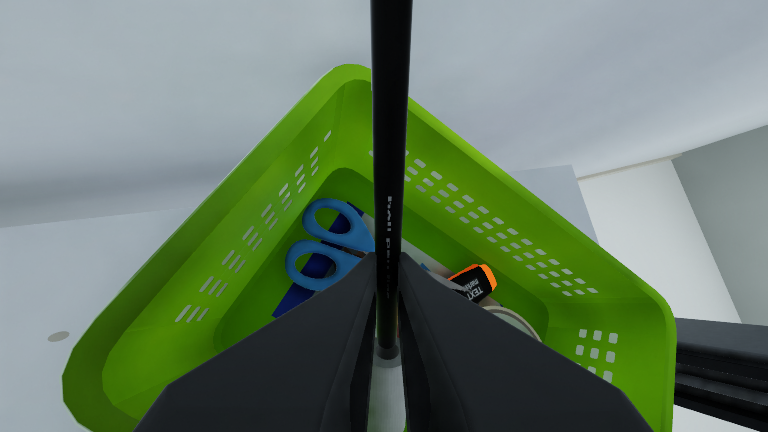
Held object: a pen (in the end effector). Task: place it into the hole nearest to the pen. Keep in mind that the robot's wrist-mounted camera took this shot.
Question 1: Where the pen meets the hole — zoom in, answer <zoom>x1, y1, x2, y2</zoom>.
<zoom>320, 260, 440, 380</zoom>
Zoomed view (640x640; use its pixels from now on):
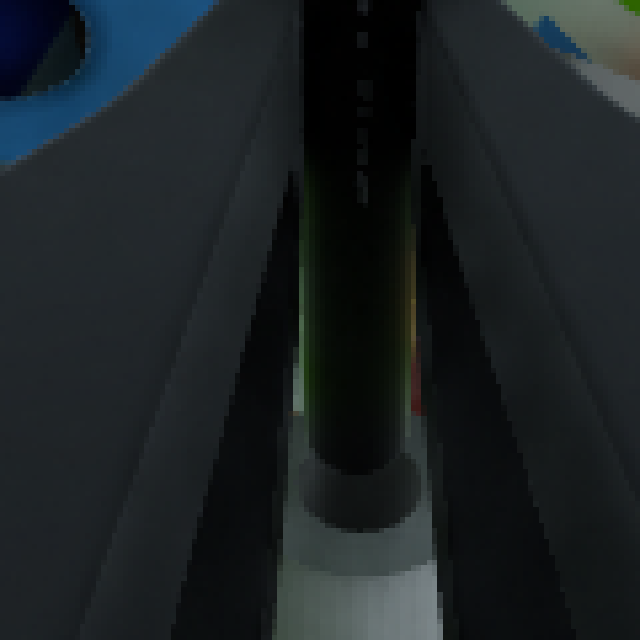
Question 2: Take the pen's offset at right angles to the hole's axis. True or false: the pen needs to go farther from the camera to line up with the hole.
False
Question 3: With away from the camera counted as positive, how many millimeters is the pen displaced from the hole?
2.0 mm
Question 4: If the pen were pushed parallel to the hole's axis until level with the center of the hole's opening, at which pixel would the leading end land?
[355, 465]
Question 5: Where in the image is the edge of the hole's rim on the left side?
[295, 479]
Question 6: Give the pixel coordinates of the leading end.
[356, 428]
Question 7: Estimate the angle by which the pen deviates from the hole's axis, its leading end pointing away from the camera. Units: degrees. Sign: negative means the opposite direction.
17
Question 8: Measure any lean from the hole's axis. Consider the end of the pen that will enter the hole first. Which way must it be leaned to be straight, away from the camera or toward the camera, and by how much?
Toward the camera, 17°
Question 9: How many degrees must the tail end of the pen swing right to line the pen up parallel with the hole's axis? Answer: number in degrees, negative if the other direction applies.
1
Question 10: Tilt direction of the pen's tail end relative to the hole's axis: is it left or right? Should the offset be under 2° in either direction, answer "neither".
neither
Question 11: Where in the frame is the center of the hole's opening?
[359, 482]
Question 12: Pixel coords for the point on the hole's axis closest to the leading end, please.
[360, 445]
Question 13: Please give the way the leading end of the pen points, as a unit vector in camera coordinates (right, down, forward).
[0.00, 0.84, 0.54]
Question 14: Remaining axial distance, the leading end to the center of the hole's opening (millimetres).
3.9 mm
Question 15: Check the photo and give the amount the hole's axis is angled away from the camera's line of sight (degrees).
48
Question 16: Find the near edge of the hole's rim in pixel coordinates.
[357, 532]
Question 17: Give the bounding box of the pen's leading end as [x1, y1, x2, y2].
[303, 380, 409, 479]
